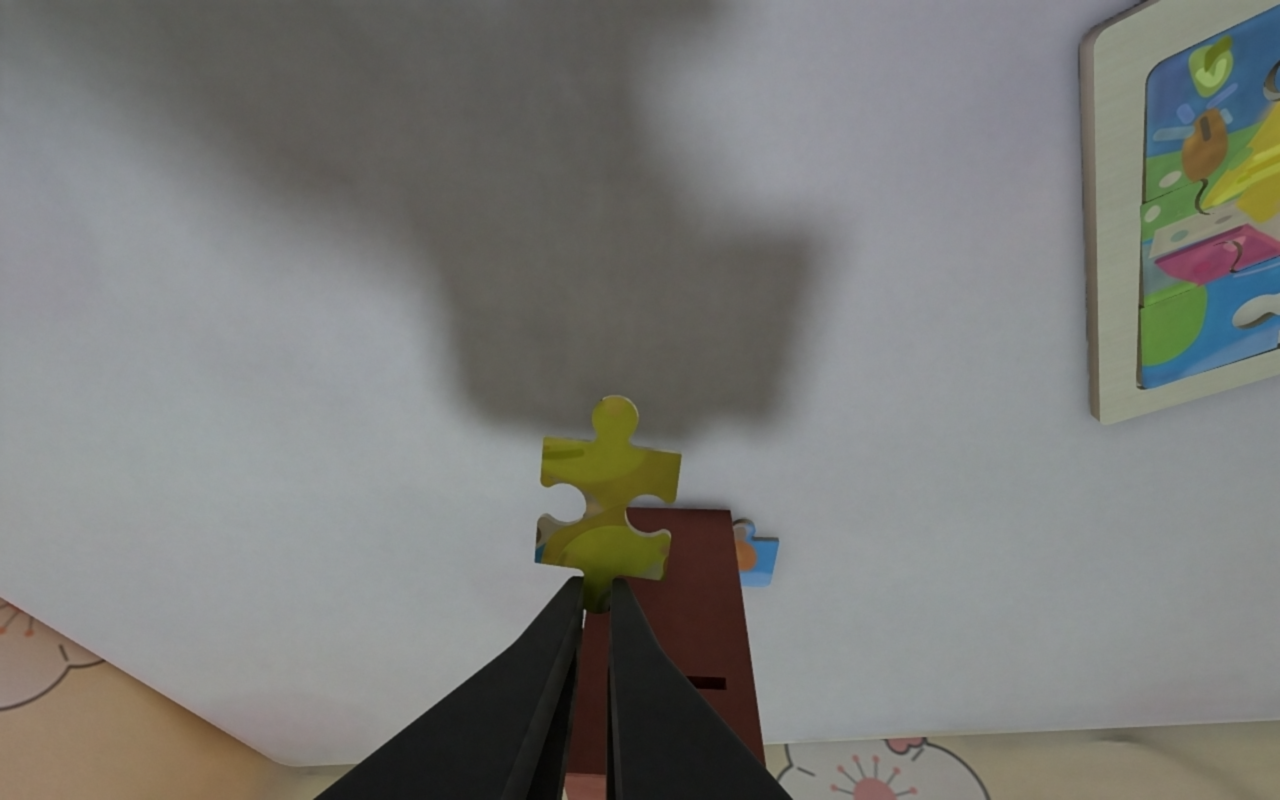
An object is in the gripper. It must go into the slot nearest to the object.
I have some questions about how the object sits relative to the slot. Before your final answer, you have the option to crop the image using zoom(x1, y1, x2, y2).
zoom(400, 340, 820, 760)
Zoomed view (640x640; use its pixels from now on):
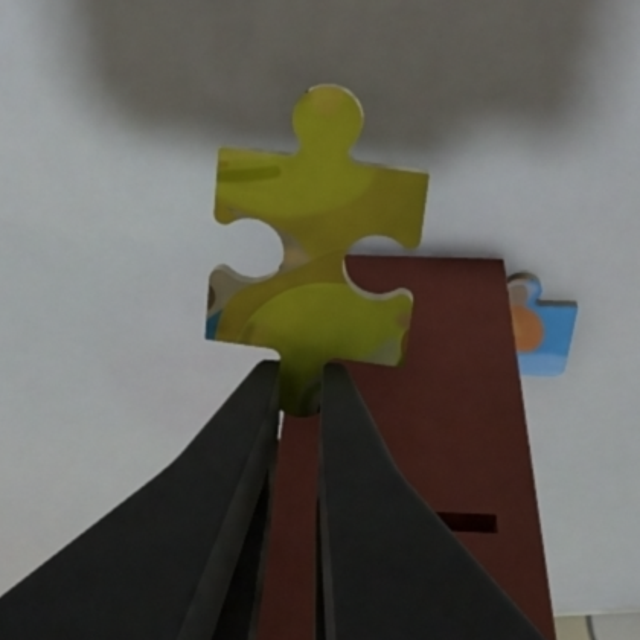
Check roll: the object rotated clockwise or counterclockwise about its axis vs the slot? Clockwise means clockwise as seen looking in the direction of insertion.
Clockwise
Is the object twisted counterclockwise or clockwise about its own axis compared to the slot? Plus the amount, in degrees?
Clockwise, 3 degrees
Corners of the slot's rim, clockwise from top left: [328, 507], [496, 514], [498, 533], [326, 525]
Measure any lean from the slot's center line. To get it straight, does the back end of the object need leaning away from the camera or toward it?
Toward the camera
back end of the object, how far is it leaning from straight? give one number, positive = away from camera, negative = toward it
+23°
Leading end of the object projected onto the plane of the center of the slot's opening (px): [312, 534]
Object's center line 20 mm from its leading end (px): [310, 289]
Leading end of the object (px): [298, 413]
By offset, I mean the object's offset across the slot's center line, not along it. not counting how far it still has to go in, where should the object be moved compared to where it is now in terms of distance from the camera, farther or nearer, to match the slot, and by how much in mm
farther, 1.6 mm
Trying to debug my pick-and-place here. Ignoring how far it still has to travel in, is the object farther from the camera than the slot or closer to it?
Closer
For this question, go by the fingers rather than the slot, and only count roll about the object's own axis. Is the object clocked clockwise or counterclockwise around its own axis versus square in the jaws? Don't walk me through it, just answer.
Clockwise
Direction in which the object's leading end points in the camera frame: [-0.11, 0.98, 0.19]
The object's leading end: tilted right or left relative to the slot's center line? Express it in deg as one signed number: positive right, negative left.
-8
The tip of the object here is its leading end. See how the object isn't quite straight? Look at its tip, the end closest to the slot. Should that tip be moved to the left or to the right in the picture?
Right
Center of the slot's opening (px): [411, 520]
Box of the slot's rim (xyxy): [326, 507, 498, 533]
